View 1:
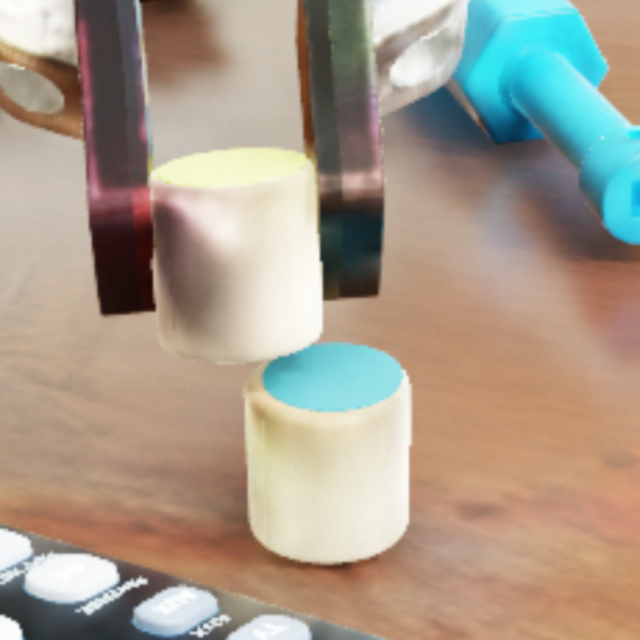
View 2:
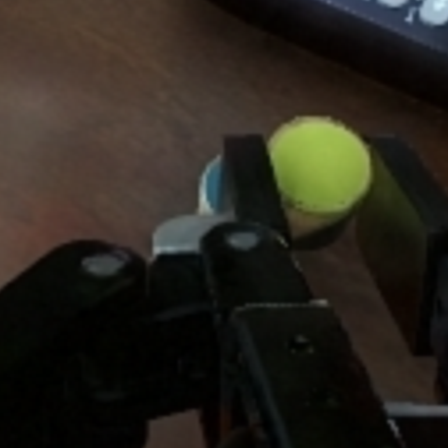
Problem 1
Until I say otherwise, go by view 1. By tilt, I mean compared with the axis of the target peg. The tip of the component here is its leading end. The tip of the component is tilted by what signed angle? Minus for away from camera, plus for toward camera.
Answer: +8°

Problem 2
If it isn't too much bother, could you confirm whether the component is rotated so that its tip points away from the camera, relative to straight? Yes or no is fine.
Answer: No

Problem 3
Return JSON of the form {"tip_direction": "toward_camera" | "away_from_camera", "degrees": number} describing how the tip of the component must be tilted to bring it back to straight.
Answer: {"tip_direction": "away_from_camera", "degrees": 8}

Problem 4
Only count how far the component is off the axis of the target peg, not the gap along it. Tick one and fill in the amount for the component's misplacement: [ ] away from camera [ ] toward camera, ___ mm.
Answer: Away from camera, 5.8 mm

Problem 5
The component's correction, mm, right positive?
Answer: 9.3 mm
